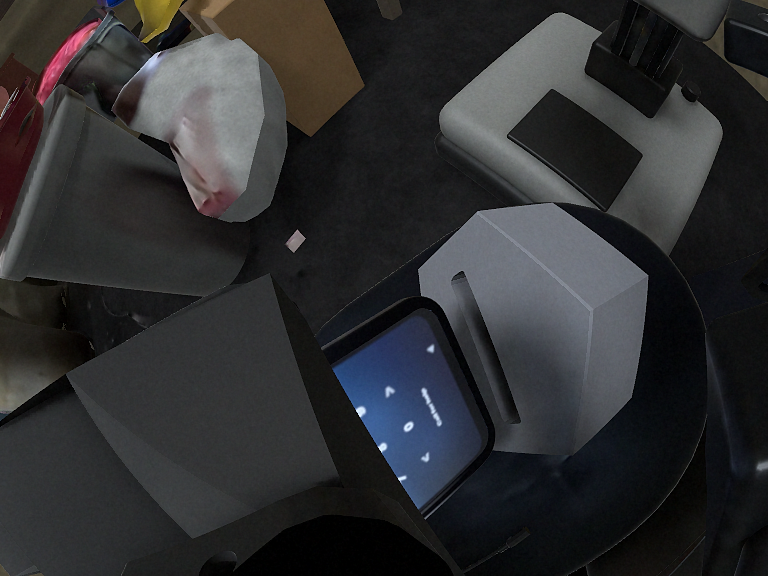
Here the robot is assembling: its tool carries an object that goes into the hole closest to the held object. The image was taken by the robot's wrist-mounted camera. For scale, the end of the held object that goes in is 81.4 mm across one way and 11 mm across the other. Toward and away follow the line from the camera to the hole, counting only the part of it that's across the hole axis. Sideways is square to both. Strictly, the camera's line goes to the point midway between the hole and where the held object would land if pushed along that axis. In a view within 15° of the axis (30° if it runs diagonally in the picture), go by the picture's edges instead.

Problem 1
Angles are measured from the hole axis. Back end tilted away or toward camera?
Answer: toward
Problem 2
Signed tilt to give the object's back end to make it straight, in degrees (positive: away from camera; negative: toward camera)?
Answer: +2°
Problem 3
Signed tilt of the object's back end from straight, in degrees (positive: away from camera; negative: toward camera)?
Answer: -2°
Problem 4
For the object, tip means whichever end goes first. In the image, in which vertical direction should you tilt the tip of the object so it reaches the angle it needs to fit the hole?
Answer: Down
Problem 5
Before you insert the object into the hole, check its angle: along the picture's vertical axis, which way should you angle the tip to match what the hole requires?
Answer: Down
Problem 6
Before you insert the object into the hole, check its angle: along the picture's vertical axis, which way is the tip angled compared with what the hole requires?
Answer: Up
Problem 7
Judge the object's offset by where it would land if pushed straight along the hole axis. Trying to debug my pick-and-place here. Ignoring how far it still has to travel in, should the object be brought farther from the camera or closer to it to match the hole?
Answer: Farther
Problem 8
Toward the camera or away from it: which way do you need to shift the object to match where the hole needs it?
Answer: Away
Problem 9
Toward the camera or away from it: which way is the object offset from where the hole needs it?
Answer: Toward
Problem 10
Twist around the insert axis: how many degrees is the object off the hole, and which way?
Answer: 15°, clockwise
